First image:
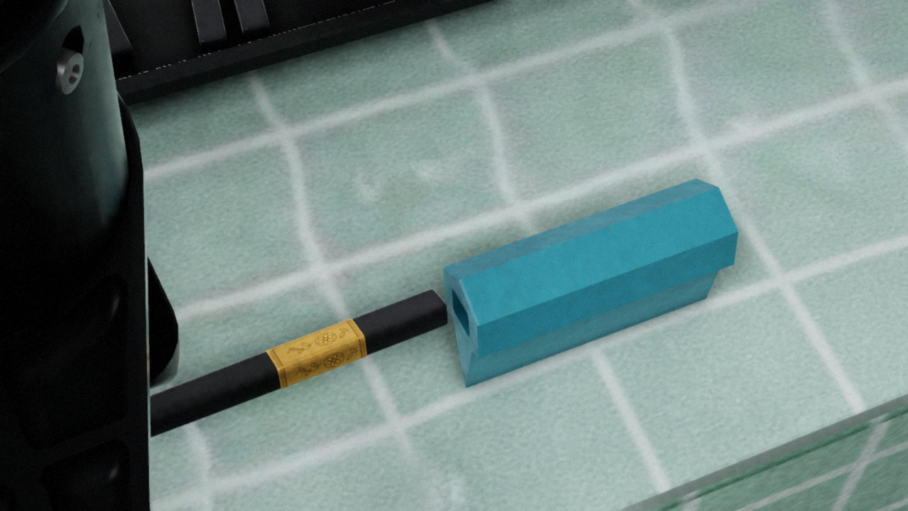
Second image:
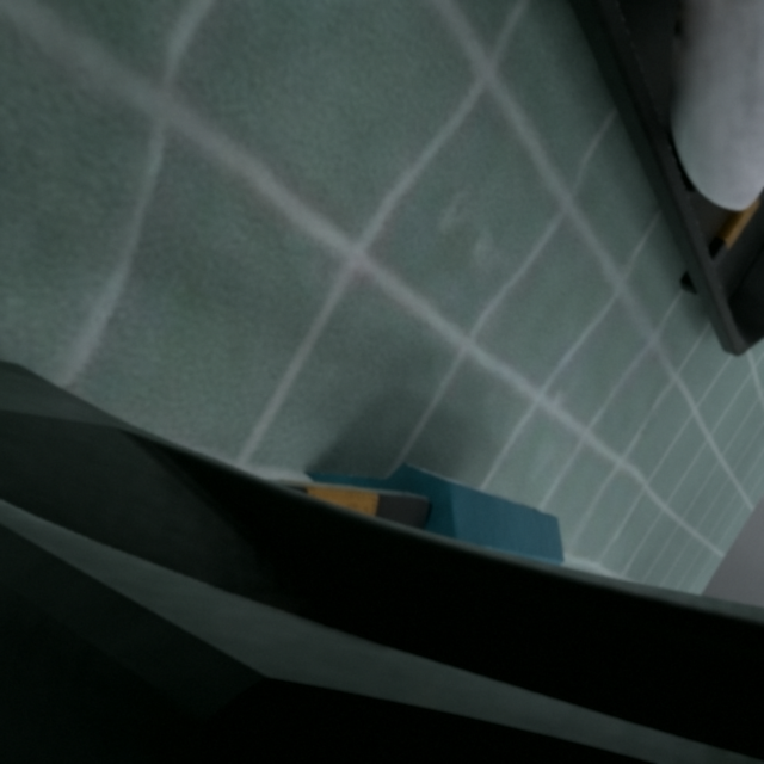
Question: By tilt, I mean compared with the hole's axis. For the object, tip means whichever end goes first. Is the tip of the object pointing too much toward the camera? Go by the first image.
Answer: No
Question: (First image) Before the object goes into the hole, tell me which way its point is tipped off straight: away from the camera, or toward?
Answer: Away
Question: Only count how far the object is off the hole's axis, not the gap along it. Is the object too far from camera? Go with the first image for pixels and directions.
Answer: No
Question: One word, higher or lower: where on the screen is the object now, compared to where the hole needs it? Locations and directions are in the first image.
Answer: higher
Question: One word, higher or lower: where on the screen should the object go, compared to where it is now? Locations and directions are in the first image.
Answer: lower
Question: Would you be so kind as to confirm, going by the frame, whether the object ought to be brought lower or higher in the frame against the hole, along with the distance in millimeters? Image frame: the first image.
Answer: Lower, 3 mm
